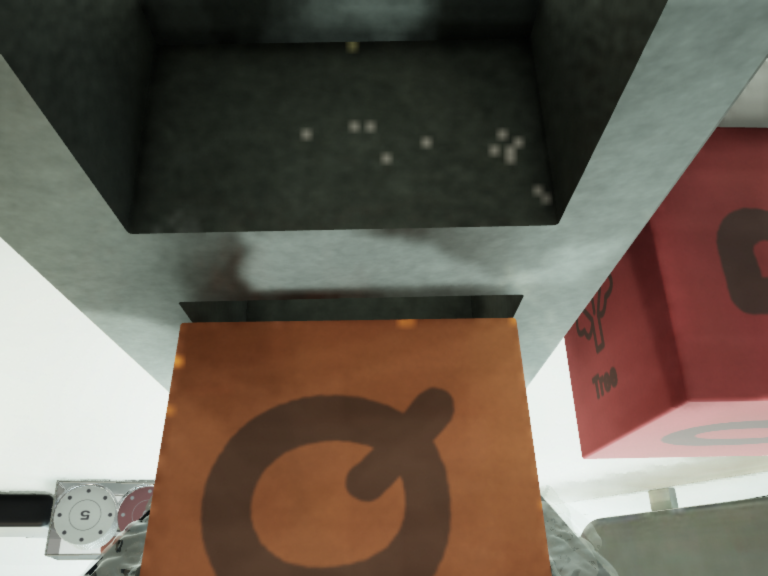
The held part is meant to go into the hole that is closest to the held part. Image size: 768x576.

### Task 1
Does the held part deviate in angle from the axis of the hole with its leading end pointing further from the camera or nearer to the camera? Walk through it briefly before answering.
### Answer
If it were straight, the held part would be seen about 74° from end-on
It's seen about 66° from end-on
Its rear end leans 74 - 66 = 8° nearer to the camera, so its leading end points further from the camera
=> further
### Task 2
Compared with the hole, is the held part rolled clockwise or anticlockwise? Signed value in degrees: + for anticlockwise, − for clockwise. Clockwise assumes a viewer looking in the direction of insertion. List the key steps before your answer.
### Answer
Across its leading end, its midline runs from (216, 388) to (495, 382)
Matched to the hole, that would run from (216, 387) to (495, 382)
So it's rolled about 1° anticlockwise
=> 1
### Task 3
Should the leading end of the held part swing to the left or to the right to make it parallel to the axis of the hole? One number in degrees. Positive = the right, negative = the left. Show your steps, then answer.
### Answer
Leading end at (355, 385)
30 mm back along its center line: (355, 562)
If it were straight, that would be at (357, 565)
The difference has a component of 2.4 px to the left
At about 6.29 px/mm, that's 2.4 / 6.29 = 0.4 mm
Its rear end leans asin(0.4 / 30) = 1° that way, so its leading end points to the right
=> -1
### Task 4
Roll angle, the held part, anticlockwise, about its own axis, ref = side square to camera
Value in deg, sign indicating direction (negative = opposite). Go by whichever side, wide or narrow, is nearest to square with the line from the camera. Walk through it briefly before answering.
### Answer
Across its leading end, its midline runs from (216, 388) to (495, 382)
Square to the camera, that would run from (215, 385) to (494, 384)
So it's rolled about 3° anticlockwise
=> 3
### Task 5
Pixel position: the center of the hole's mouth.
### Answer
(357, 352)
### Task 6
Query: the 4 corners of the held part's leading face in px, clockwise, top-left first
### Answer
(179, 321), (516, 313), (480, 430), (242, 435)
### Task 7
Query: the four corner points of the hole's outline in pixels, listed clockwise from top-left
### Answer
(177, 302), (524, 294), (479, 387), (242, 392)
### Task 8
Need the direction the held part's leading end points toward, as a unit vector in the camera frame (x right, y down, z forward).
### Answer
[-0.02, -0.85, 0.53]
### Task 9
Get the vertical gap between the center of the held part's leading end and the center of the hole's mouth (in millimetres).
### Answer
6.2 mm
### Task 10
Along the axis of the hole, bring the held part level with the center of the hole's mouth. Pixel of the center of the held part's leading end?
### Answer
(355, 352)
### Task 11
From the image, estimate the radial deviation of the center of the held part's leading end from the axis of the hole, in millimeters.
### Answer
0.4 mm
